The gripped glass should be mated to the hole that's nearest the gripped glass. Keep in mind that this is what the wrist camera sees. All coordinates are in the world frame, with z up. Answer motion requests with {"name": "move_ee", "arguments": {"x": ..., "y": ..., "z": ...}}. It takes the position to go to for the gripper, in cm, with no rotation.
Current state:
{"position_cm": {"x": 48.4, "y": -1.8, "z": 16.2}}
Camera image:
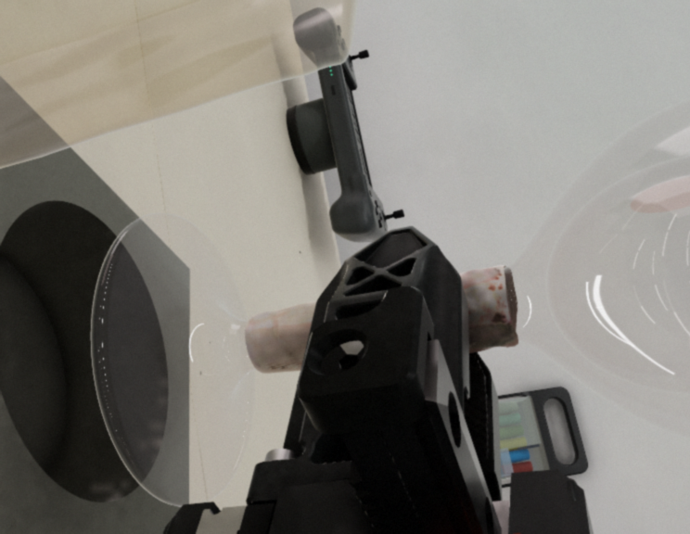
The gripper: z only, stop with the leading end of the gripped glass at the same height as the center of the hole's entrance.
{"name": "move_ee", "arguments": {"x": 48.4, "y": -1.8, "z": 14.1}}
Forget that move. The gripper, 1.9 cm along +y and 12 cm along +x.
{"name": "move_ee", "arguments": {"x": 60.4, "y": 0.1, "z": 16.2}}
